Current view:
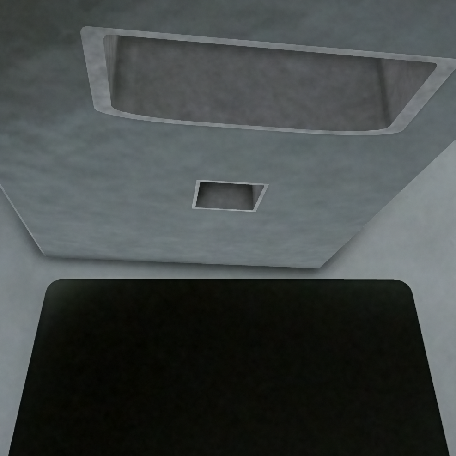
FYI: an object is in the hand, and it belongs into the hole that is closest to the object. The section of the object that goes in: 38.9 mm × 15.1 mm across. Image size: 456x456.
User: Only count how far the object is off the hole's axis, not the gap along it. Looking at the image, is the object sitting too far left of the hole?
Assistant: Yes
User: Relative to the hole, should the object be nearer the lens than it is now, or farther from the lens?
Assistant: Nearer
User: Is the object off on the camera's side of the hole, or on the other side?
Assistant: the other side
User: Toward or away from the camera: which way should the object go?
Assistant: Toward the camera
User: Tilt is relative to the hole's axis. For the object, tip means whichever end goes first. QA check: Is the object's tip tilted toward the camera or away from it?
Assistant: The tip is tilted 13° away from the camera.
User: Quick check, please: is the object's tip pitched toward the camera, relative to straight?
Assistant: No
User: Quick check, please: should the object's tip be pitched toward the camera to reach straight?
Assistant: Yes
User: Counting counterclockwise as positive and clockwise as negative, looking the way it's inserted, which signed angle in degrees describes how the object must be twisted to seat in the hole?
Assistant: -9°
